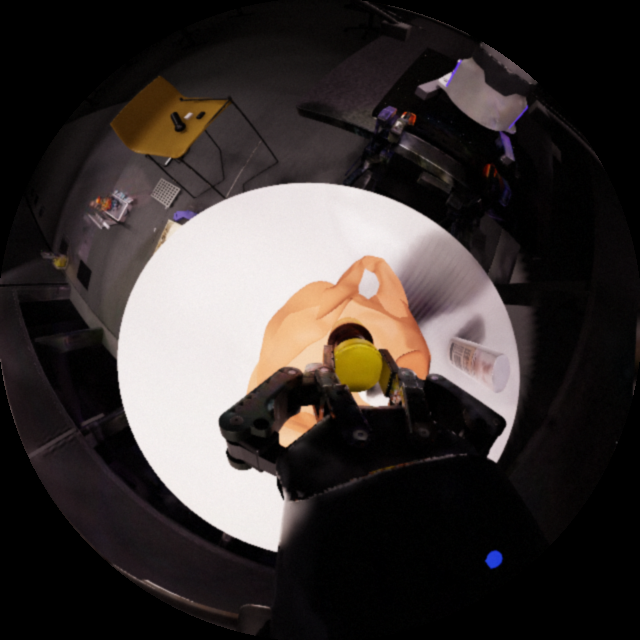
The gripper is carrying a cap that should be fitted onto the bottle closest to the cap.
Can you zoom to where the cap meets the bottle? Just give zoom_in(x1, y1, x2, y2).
zoom_in(320, 290, 420, 390)
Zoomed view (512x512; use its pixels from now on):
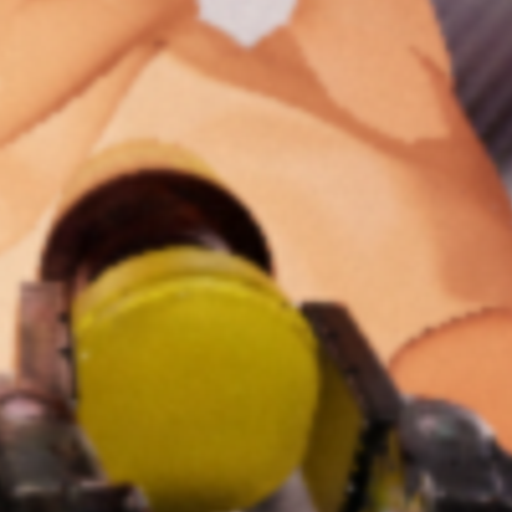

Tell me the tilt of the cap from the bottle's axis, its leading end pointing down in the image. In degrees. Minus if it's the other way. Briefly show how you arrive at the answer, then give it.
Leading end at (179, 370)
10 mm back along its center line: (188, 400)
If it were straight, that would be at (183, 389)
The difference has a component of 11.4 px down in the image
At about 6.59 px/mm, that's 11.4 / 6.59 = 1.7 mm
Its rear end leans asin(1.7 / 10) = 10° that way, so its leading end points up in the image
So: -10

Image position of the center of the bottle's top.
(163, 318)

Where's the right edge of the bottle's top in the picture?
(249, 318)

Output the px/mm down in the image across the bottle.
5.3

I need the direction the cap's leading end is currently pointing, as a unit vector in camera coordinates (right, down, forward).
[0.01, -0.26, 0.97]

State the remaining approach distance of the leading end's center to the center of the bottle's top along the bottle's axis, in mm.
Hard to tell from nearly end-on: roughly 17 to 39 mm. A side view would help.
